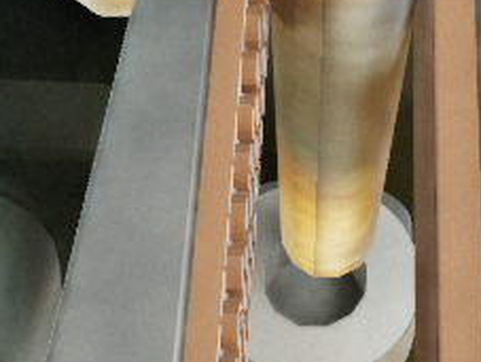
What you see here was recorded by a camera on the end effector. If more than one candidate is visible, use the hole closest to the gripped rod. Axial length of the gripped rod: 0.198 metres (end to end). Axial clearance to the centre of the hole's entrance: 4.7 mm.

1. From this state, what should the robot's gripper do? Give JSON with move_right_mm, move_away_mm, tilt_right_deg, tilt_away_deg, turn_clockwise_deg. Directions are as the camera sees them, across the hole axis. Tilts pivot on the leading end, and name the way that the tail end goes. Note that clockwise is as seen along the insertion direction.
{"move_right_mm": -1.7, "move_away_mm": -4.7, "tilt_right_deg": 0, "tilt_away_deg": 11, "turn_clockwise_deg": 0}
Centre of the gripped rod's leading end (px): (327, 231)
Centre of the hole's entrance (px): (314, 276)
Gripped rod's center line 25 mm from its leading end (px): (330, 184)
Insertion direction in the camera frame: [-0.04, 0.54, 0.84]
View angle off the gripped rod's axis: 13.4°
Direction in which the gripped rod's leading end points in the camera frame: [-0.05, 0.38, 0.93]
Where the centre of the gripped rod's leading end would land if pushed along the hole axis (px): (327, 245)
